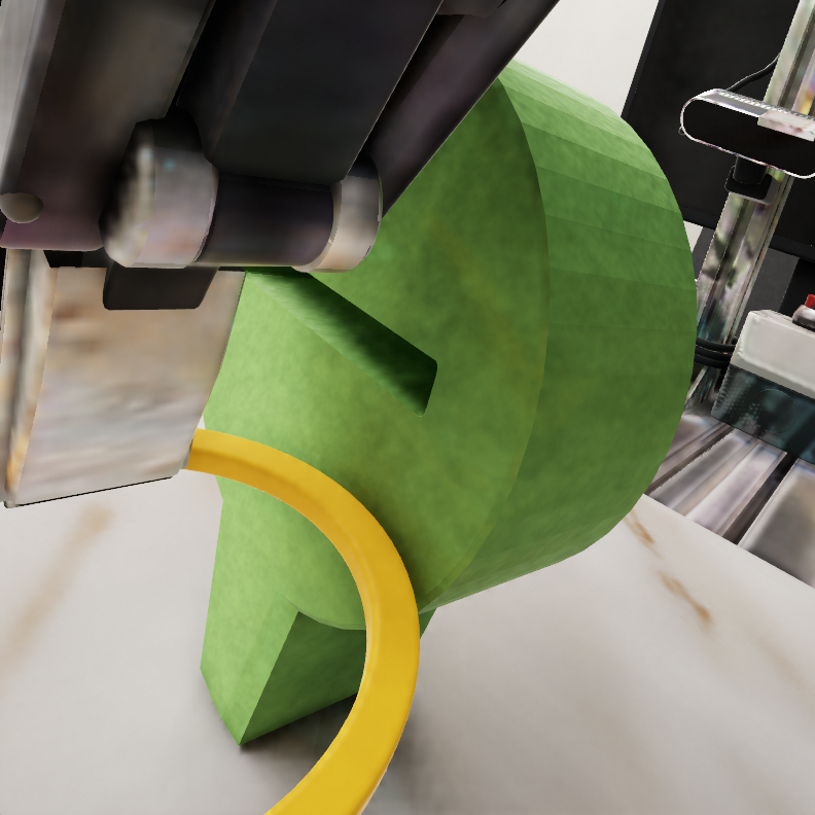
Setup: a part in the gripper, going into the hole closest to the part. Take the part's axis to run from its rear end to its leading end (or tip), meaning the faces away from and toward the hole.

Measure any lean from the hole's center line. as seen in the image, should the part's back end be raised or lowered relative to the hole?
it should be raised.

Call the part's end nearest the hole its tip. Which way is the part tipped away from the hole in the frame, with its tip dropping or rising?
rising

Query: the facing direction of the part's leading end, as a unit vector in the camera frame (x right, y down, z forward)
[0.68, 0.02, 0.73]

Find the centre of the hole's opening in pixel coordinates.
(319,307)

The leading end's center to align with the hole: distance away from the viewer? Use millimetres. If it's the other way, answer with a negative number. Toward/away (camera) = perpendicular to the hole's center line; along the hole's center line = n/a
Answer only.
16

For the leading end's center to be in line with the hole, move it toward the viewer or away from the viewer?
Away

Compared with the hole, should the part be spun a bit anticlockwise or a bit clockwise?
anticlockwise

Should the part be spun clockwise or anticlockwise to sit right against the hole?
anticlockwise

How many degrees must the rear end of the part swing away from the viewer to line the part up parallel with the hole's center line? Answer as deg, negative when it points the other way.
-1.2

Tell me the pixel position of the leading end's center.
(380,536)

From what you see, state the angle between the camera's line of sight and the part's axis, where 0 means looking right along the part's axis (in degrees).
57.4 degrees

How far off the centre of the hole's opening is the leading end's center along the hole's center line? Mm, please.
0 mm

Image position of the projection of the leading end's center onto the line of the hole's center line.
(316,307)

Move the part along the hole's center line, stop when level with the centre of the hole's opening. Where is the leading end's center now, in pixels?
(383,536)

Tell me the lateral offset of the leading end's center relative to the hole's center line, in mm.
38 mm
